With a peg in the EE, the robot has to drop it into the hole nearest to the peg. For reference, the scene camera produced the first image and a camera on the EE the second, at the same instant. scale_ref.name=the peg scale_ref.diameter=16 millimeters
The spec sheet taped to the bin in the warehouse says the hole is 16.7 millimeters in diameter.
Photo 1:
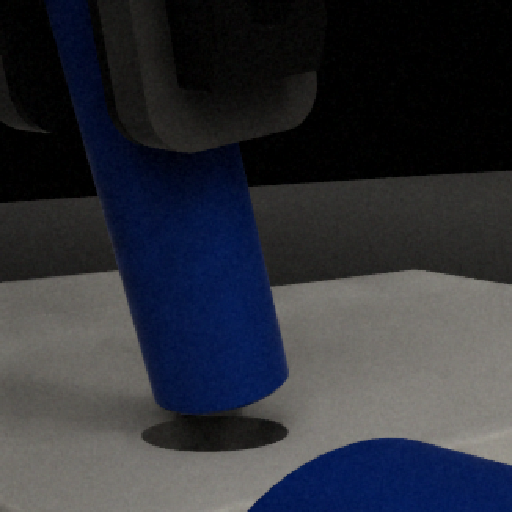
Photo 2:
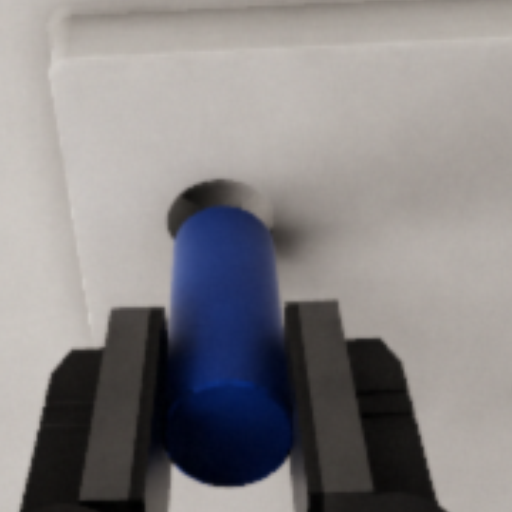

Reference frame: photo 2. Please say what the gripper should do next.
Swing the peg's tail end 14 degrees further from the camera, pivoting on its leading end. Move the peg 2 mm nearer to the camera. Then push it straight in.
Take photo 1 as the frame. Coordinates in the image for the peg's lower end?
(223, 386)
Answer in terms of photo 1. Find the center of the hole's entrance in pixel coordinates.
(215, 432)
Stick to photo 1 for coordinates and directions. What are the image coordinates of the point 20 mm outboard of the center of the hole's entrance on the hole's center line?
(210, 266)
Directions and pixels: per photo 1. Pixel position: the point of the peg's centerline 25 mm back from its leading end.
(172, 185)
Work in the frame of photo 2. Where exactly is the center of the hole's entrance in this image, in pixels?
(220, 221)
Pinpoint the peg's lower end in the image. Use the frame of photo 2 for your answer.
(223, 250)
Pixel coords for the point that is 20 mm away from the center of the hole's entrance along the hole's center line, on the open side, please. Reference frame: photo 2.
(224, 309)
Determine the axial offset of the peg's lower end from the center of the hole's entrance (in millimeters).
5 mm
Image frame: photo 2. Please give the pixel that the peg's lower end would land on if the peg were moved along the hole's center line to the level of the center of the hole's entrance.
(222, 228)
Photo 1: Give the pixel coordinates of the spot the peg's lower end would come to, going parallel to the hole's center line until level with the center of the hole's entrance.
(224, 429)
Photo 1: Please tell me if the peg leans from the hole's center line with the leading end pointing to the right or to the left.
Right
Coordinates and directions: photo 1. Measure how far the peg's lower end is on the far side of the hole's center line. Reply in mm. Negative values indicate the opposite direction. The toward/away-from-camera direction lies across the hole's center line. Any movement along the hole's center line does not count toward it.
1
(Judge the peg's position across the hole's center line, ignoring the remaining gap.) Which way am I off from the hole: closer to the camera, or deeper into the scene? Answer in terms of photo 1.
Deeper into the scene.
